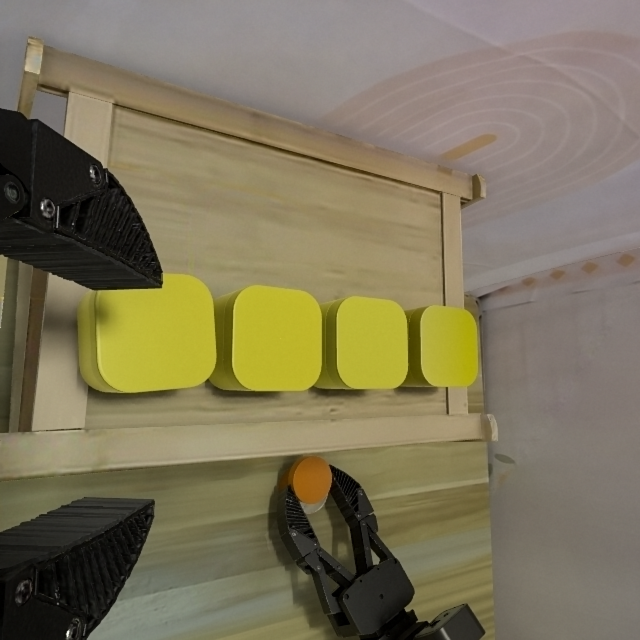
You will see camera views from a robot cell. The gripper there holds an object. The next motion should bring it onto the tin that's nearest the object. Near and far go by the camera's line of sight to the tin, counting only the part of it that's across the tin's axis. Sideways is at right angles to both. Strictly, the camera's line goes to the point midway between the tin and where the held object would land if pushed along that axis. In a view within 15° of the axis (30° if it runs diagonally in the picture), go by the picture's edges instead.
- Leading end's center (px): [307, 478]
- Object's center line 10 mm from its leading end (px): [312, 479]
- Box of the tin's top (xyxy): [291, 468, 328, 514]
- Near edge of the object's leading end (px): [288, 473]
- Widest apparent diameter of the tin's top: 46 px
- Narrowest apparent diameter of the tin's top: 37 px
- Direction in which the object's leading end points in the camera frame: [-0.56, 0.12, 0.82]
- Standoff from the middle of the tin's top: 1.6 mm
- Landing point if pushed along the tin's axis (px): [307, 478]
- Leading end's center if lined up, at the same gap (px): [311, 491]
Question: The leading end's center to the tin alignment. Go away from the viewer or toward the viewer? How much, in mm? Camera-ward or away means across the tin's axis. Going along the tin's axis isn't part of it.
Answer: 8.6 mm away
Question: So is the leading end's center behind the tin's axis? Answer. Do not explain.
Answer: No
